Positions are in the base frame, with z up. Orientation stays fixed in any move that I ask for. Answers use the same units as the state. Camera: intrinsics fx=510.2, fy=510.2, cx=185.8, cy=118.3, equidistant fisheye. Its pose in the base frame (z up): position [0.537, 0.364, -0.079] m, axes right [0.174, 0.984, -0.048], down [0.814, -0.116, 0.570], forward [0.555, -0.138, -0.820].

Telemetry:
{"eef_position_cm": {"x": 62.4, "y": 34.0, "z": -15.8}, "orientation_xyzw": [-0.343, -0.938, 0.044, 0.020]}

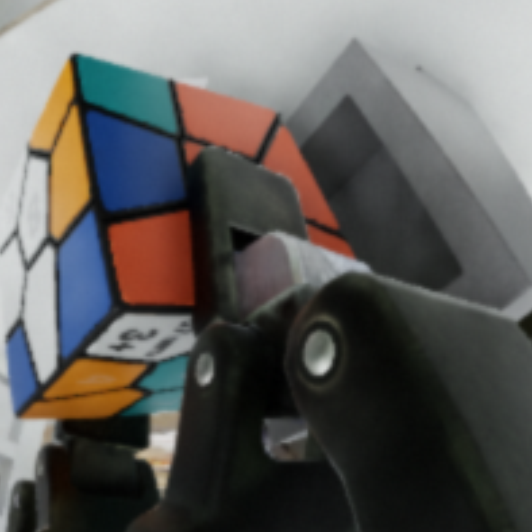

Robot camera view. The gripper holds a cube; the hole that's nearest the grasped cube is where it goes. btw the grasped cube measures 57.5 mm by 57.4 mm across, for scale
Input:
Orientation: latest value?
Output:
[-0.343, -0.938, 0.044, 0.020]
